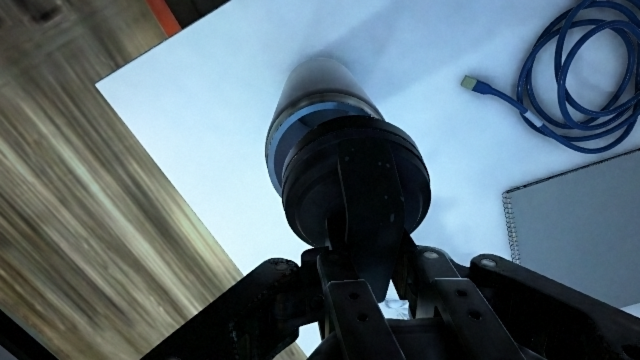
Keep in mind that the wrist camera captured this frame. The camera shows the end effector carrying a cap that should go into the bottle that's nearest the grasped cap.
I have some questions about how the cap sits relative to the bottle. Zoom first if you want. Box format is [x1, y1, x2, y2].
[190, 0, 500, 310]
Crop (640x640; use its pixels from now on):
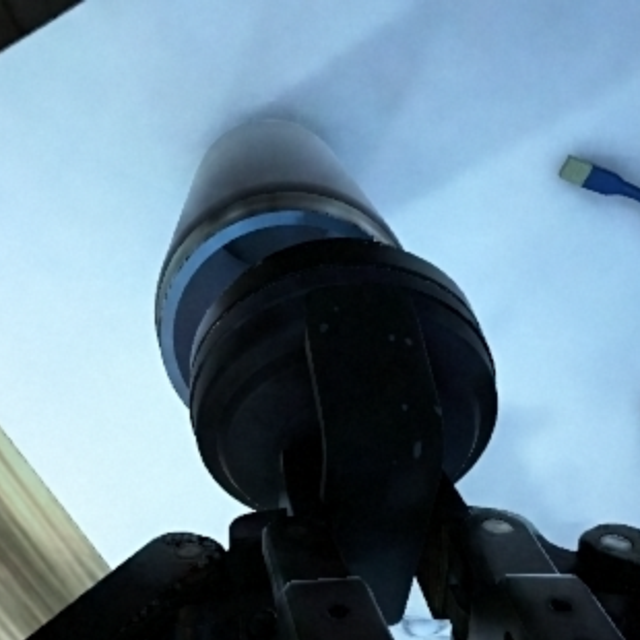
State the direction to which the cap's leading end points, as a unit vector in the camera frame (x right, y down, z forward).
[-0.05, -0.65, 0.76]
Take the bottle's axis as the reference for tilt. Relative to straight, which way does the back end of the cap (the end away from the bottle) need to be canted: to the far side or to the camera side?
Camera side
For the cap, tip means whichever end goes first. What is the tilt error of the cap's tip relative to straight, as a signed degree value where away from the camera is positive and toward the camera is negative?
-16°
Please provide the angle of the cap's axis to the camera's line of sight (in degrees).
40°
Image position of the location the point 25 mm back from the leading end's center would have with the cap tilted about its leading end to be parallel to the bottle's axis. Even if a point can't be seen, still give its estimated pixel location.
(342, 386)
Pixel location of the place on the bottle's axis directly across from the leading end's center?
(293, 363)
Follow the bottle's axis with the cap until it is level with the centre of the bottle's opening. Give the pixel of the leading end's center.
(325, 325)
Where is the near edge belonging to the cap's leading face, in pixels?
(309, 240)
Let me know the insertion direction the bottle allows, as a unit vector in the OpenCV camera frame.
[-0.03, -0.42, 0.91]
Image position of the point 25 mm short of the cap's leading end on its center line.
(342, 409)
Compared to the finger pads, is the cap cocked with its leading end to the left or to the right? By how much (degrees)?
0°
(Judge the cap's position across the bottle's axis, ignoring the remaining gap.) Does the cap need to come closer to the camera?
No.
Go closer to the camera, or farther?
Farther.
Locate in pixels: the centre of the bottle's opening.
(290, 340)
